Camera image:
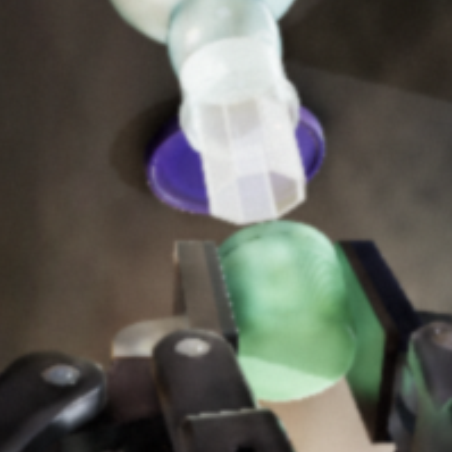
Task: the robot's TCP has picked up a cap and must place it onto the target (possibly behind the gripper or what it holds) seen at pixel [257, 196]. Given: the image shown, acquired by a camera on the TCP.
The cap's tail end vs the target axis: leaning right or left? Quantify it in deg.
0°
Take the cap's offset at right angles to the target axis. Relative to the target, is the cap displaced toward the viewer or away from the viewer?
Away from the viewer
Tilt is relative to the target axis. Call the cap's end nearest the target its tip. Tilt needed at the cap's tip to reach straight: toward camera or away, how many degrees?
Toward, 18°
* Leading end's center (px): [272, 269]
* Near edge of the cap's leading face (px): [262, 221]
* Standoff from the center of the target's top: 15 mm
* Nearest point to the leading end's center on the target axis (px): [271, 264]
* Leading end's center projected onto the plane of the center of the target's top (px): [258, 201]
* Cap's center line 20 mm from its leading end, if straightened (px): [291, 365]
